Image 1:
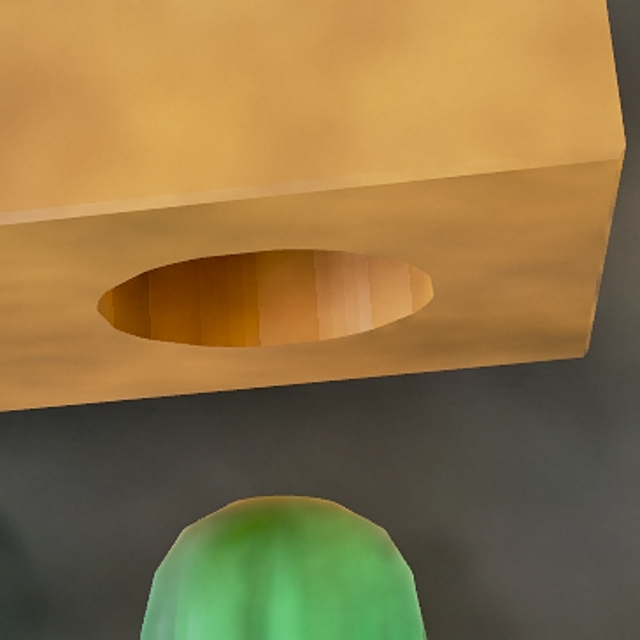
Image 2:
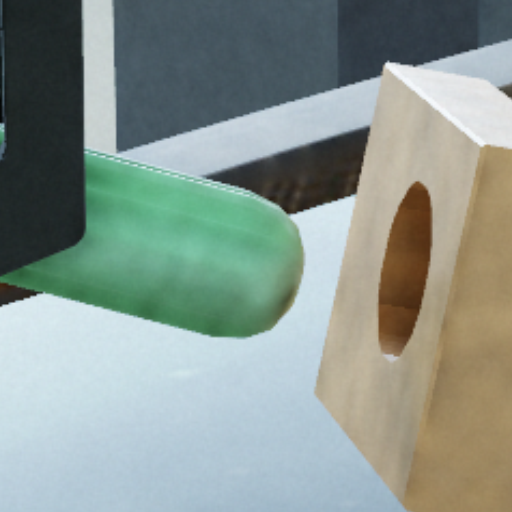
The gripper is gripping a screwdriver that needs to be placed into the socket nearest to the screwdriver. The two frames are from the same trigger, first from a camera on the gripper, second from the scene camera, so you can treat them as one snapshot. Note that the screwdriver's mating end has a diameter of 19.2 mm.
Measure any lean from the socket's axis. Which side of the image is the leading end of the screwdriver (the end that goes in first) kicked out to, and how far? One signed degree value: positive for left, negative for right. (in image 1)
-4°

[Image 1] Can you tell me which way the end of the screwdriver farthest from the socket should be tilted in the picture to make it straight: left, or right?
Right

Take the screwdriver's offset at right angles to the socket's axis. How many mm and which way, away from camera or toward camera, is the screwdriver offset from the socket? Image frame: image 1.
3.7 mm away from the camera.

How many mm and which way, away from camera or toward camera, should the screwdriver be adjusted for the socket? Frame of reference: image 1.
3.7 mm toward the camera.

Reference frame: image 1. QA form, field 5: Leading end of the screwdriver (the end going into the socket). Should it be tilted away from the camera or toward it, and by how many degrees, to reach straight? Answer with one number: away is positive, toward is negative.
-4°

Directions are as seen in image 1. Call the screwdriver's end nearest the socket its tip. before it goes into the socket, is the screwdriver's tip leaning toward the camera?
no
